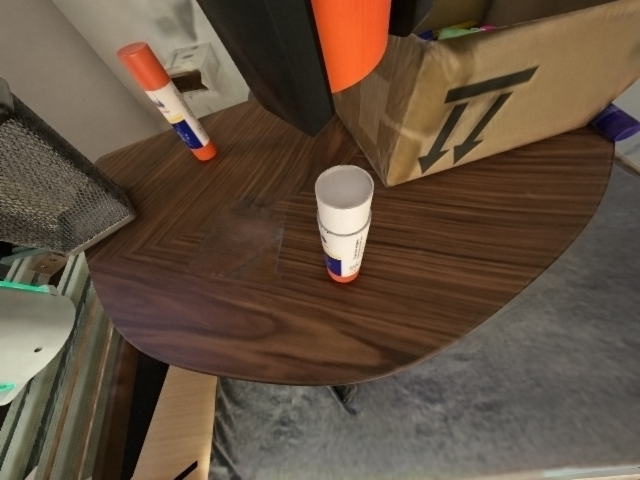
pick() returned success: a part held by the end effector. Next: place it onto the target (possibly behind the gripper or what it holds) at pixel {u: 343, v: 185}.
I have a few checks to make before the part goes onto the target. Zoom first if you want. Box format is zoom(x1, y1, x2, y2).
zoom(190, 0, 570, 380)
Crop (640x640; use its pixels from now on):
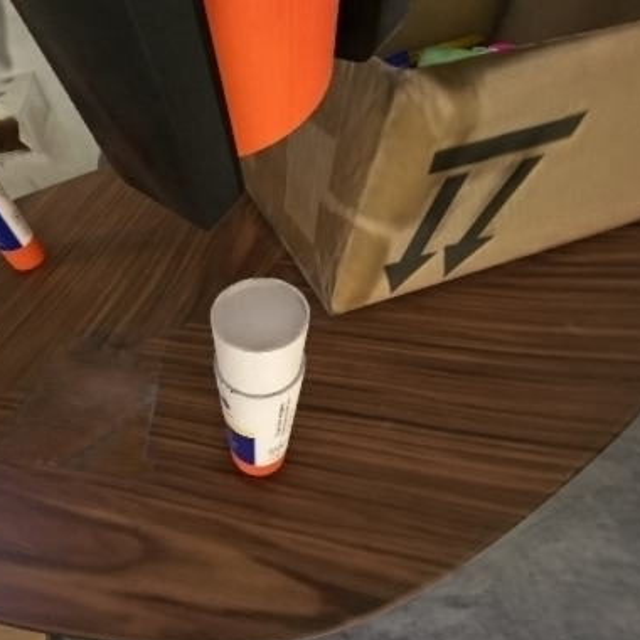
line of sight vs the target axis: 43 degrees
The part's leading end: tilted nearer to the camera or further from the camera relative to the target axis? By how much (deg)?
13 degrees further
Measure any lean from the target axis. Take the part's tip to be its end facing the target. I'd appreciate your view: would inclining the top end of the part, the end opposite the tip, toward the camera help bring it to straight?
No
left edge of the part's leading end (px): (140, 107)
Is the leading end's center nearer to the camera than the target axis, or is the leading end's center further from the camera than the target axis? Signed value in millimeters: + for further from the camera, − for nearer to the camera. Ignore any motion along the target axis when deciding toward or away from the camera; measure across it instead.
4.3
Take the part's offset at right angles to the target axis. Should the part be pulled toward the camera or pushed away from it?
pulled
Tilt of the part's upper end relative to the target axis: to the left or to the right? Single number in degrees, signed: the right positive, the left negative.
-5
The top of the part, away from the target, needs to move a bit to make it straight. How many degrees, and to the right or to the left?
5° to the right
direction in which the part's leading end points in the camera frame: [0.20, 0.25, 0.95]
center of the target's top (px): (259, 312)
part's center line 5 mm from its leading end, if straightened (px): (228, 32)
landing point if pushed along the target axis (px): (242, 300)
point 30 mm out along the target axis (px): (260, 179)
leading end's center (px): (230, 85)
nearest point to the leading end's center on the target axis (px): (260, 95)
